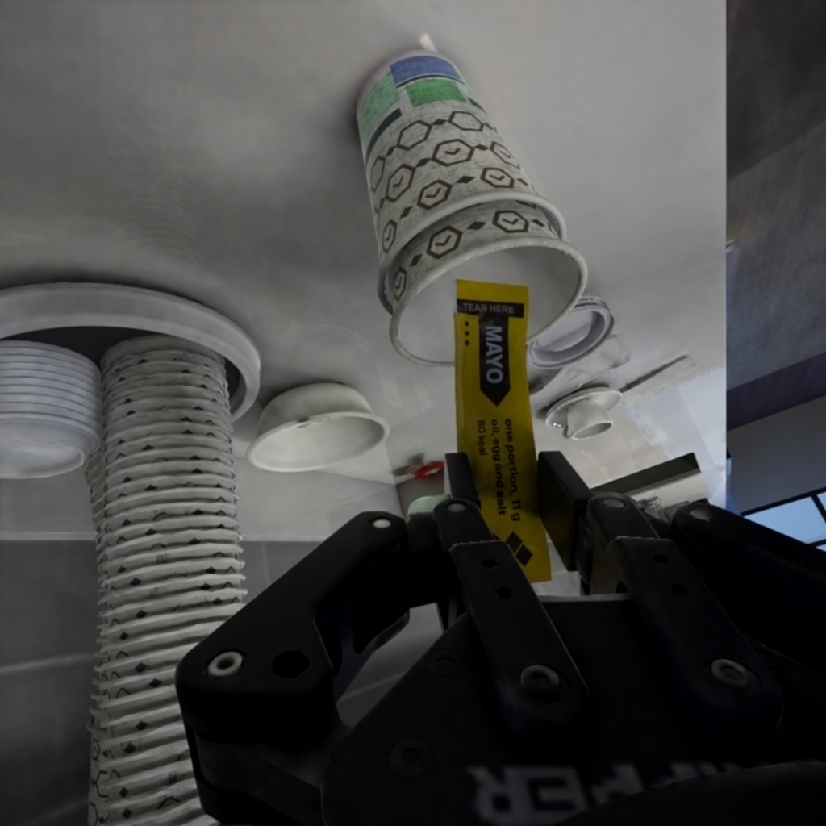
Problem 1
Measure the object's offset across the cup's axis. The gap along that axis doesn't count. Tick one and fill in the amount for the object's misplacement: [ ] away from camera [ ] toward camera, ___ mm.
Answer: Toward camera, 33 mm
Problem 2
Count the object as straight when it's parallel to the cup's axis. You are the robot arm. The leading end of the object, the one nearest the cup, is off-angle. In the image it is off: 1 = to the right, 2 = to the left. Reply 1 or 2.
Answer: 1
